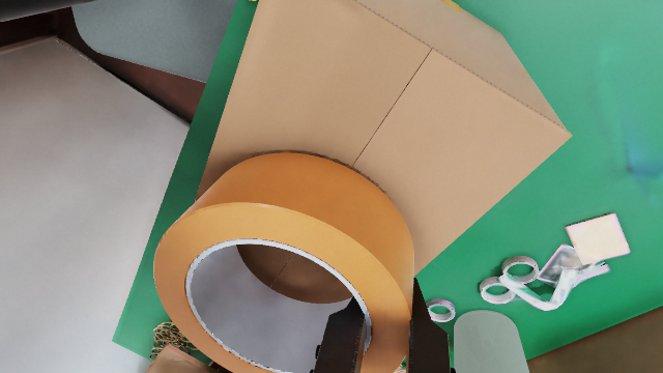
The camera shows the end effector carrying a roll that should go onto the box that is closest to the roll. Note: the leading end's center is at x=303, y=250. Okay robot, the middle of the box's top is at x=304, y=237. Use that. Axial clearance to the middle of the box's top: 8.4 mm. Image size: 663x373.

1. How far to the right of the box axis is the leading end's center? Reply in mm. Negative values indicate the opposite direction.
2.3

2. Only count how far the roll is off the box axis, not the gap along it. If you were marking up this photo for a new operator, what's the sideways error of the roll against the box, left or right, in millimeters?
Right, 2.3 mm

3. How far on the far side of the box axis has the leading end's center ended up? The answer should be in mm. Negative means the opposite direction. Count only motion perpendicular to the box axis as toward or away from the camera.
0.5

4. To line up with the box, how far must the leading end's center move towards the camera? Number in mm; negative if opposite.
0.5

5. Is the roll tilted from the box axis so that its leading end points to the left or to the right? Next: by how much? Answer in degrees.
2° right

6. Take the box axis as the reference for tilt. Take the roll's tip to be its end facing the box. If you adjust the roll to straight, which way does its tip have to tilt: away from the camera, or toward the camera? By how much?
Toward the camera, 5 degrees
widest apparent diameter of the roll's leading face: 218 px
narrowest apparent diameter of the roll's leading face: 162 px
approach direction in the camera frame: [0.21, -0.58, 0.79]
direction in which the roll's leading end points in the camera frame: [0.22, -0.50, 0.84]
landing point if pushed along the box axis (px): x=308, y=239
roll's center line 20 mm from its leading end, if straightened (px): x=292, y=281
